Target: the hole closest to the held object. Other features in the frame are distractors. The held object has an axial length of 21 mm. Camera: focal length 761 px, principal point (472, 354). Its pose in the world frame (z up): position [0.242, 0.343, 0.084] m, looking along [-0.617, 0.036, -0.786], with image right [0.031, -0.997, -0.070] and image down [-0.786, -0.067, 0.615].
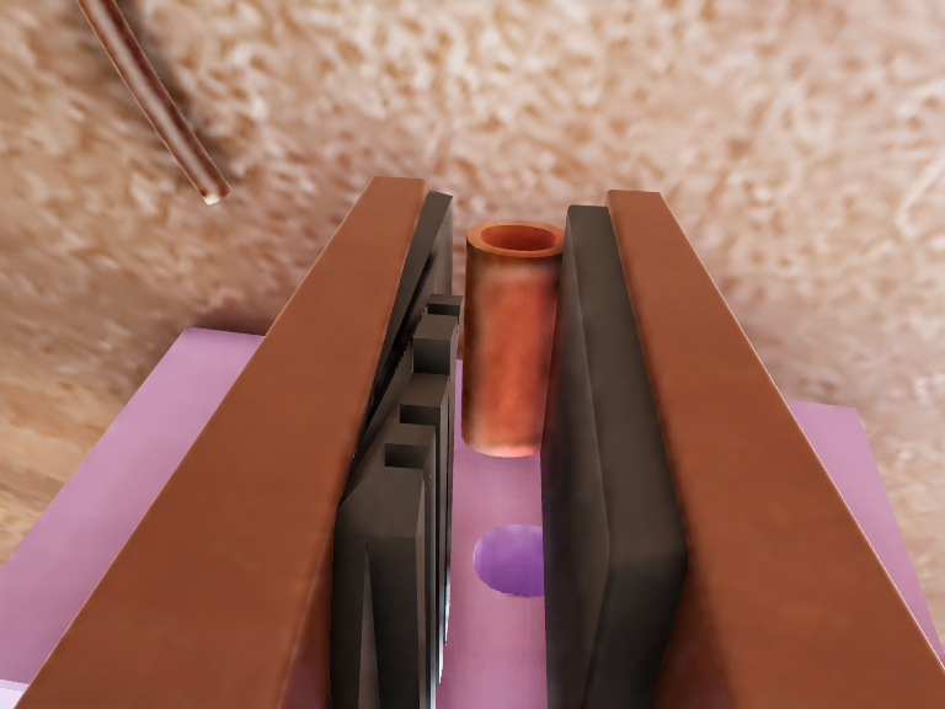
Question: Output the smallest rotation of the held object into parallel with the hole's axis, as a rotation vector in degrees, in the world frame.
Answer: [0, -5, 0]

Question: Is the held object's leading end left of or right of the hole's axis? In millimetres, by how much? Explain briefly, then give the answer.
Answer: Leading end at (504, 433), hole at (523, 558)
Gap along the axis ≈ 12.7 mm
Pushed straight in, it lands at (497, 518)
Its miss has a component of 29.6 px left
Scale that way ≈ 9.58 px/mm
Offset = 29.6 / 9.58 = 3.1 mm
Answer: Left, 3.1 mm

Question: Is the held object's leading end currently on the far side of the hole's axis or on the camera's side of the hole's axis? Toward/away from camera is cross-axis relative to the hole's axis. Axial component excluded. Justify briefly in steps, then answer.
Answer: Leading end at (504, 433), hole at (523, 558)
Gap along the axis ≈ 12.7 mm
Pushed straight in, it lands at (497, 518)
Its miss has a component of 36.9 px away from the camera
Scale that way ≈ 7.68 px/mm
Offset = 36.9 / 7.68 = 4.8 mm
Answer: Far side

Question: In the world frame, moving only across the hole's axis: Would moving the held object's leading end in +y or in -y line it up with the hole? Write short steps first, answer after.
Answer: Move right ≈ 3.1 mm, along [0.00, -1.00, 0.05]
Move away from the camera ≈ -4.8 mm, along [0.00, -0.05, -1.00]
y: 3.1 × -1.0 + -4.8 × -0.05 = -2.9 mm
Answer: -y

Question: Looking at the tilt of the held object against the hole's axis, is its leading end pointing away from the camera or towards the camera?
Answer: Towards

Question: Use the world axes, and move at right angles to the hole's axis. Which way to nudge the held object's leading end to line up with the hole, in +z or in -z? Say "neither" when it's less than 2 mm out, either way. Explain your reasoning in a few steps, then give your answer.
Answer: Move right ≈ 3.1 mm, along [0.00, -1.00, 0.05]
Move away from the camera ≈ -4.8 mm, along [0.00, -0.05, -1.00]
z: 3.1 × 0.05 + -4.8 × -1.0 = 5.0 mm
Answer: +z

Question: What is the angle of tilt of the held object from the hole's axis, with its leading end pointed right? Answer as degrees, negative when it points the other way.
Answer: 0

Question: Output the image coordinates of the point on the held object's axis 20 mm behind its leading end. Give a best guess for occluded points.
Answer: (518, 244)

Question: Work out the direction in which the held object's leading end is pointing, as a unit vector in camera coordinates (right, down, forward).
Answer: [-0.03, 0.83, 0.55]

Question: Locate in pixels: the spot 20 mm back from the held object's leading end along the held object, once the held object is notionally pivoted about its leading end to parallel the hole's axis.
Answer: (518, 253)
